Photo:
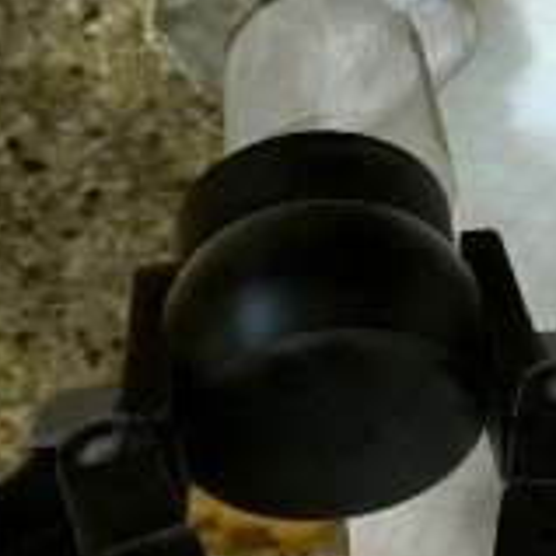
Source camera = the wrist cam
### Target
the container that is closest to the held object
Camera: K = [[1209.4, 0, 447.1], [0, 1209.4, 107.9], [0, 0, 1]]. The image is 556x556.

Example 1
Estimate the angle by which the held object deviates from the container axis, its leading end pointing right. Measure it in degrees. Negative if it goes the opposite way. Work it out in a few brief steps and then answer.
Leading end at (313, 232)
30 mm back along its center line: (328, 373)
If it were straight, that would be at (326, 363)
The difference has a component of 0.5 px right
At about 6.57 px/mm, that's 0.5 / 6.57 = 0.1 mm
Its back end leans asin(0.1 / 30) = 0° that way
Answer: 0
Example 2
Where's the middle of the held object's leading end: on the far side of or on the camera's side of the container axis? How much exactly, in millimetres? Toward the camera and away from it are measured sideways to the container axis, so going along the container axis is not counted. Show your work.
Leading end at (313, 232), container at (343, 203)
Gap along the axis ≈ 9.3 mm
Pushed straight on, it lands at (310, 197)
Its miss has a component of 9.6 px towards the camera
Scale that way ≈ 4.25 px/mm
Offset = 9.6 / 4.25 = 2.3 mm
Answer: camera's side, 2.3 mm
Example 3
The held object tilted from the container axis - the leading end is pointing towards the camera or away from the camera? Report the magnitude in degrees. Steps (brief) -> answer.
If it were straight, the held object would be seen about 42° from end-on
It's seen about 46° from end-on
Its back end leans 46 - 42 = 4° away from the camera, so its leading end points towards the camera
Answer: towards, 4 degrees
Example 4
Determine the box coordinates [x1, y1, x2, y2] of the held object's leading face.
[172, 128, 450, 322]
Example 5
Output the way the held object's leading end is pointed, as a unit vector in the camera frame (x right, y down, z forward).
[-0.16, -0.65, 0.75]
